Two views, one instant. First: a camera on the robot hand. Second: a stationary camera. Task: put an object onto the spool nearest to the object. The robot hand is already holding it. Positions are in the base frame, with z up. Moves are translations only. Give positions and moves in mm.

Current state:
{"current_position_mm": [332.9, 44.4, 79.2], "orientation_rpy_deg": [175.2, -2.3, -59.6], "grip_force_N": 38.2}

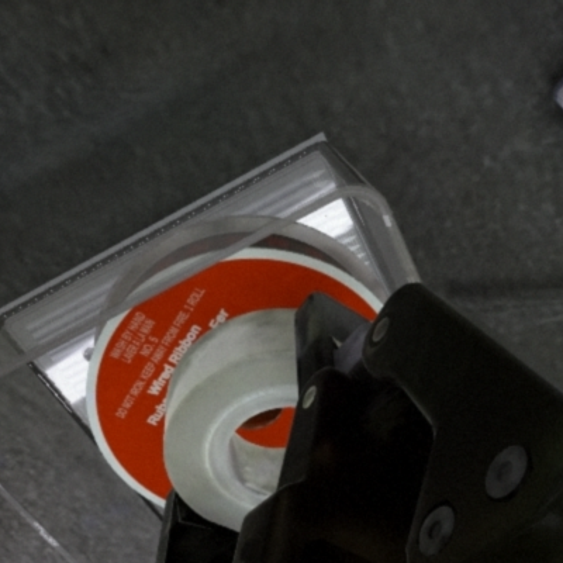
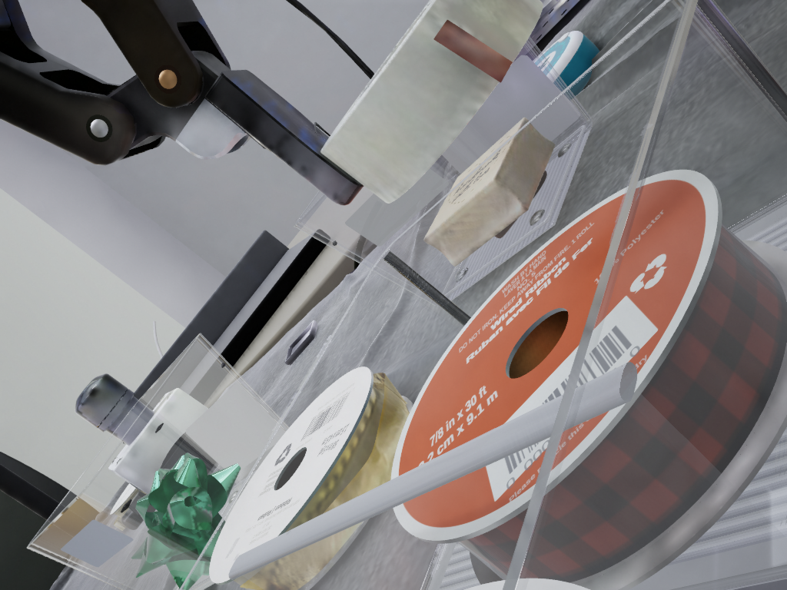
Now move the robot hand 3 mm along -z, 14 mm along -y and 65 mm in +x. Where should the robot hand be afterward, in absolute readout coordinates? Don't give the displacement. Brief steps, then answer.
Now at [332.9, 44.4, 79.2]
Move by [65.0, -14.0, -3.0]
x: 332.9 + 65.0 = 397.9
y: 44.4 - 14.0 = 30.4
z: 79.2 - 3.0 = 76.2
=> [397.9, 30.4, 76.2]

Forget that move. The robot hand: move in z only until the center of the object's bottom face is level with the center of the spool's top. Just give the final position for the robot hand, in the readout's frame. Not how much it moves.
[332.9, 44.4, 33.5]
